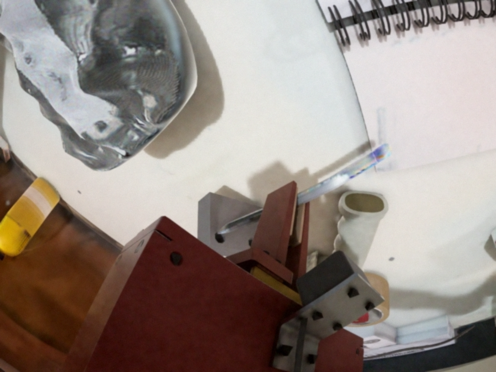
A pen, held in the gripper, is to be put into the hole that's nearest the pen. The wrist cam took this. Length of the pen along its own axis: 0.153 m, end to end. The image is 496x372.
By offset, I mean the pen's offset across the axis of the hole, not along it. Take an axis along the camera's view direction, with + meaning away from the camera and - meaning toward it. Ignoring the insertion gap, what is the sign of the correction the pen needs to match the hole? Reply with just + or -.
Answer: +

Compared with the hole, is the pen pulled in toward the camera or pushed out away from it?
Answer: Pulled in

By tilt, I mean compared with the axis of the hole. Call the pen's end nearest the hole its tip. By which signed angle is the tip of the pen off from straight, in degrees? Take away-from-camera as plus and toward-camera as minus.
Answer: -3°

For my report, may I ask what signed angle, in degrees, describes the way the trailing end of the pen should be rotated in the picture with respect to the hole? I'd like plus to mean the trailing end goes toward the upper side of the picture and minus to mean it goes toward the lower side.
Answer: +4°

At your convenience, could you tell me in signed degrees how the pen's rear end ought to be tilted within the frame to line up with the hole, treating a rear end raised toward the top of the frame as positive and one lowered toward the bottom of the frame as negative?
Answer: +4°

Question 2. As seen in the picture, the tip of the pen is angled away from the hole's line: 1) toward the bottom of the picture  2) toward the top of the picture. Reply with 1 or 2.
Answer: 2

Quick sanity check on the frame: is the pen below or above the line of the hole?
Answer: Above
